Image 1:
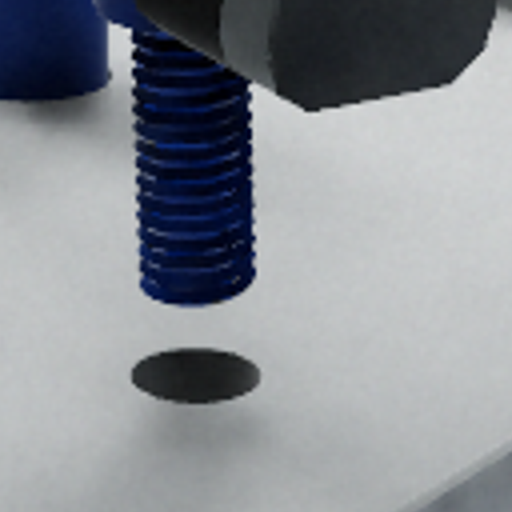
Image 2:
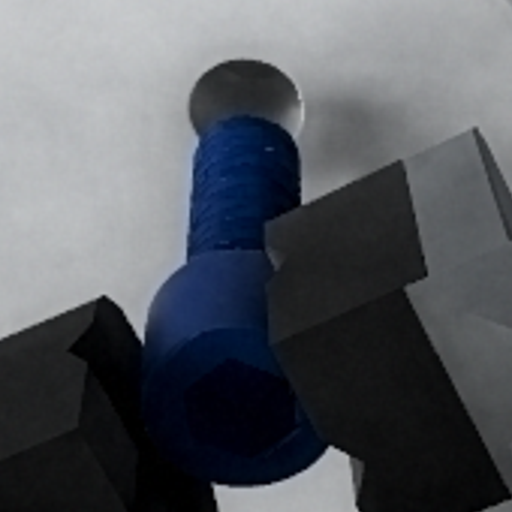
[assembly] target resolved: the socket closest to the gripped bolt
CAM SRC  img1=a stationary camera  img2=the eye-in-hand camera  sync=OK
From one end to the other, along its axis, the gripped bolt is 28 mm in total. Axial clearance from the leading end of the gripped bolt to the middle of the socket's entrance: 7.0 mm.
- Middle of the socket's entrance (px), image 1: (196, 373)
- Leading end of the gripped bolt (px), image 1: (197, 283)
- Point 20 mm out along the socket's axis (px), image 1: (197, 102)
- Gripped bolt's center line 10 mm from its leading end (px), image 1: (193, 149)
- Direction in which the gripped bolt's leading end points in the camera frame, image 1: [0.04, 0.95, 0.31]
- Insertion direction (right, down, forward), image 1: [0.00, 0.97, 0.26]
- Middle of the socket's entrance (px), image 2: (245, 111)
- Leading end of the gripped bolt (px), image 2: (247, 156)
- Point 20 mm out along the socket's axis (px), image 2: (227, 252)
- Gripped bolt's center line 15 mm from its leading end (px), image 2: (243, 277)
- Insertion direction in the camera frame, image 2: [0.10, -0.34, 0.94]
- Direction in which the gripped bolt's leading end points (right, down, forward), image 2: [0.05, -0.38, 0.93]
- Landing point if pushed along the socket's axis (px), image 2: (252, 111)
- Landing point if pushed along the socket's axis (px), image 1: (197, 377)
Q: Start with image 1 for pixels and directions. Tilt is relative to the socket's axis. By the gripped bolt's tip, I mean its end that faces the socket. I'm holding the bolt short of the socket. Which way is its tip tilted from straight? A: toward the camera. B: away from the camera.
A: B
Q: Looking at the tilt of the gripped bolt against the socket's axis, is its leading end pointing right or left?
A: Right
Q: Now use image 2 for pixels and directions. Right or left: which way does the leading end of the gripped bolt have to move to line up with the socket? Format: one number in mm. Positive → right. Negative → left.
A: -1
